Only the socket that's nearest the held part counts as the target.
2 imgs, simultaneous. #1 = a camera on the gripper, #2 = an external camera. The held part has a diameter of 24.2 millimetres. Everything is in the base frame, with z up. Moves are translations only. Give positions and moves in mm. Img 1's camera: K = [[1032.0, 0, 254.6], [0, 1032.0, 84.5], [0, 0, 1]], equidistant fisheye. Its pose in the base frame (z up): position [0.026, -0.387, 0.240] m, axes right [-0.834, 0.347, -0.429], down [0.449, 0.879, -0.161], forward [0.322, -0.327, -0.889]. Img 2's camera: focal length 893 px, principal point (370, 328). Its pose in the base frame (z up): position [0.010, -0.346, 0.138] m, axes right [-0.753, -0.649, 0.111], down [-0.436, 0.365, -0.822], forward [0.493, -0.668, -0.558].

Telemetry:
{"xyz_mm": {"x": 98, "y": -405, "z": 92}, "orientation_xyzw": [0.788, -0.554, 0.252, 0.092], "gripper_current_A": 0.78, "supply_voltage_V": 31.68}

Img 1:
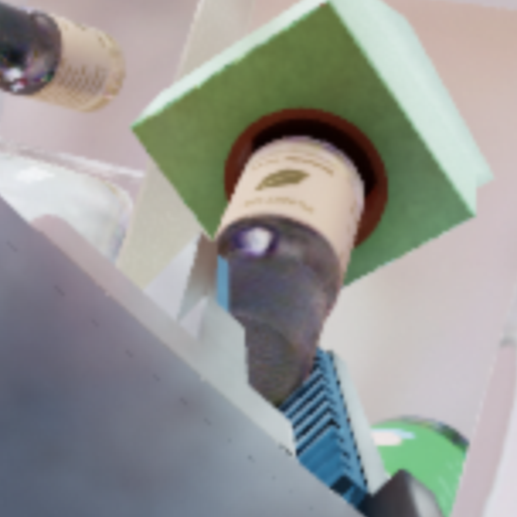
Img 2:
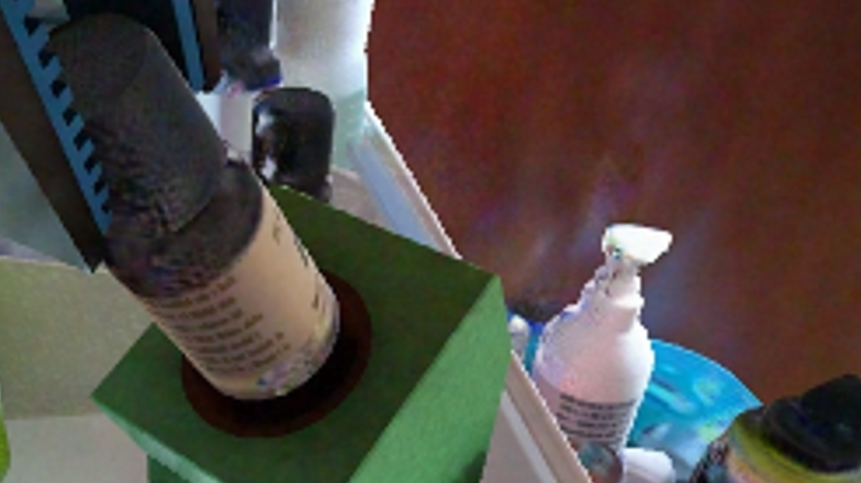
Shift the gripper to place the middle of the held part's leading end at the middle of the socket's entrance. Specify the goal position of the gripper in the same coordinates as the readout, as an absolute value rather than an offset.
{"x": 98, "y": -406, "z": 89}
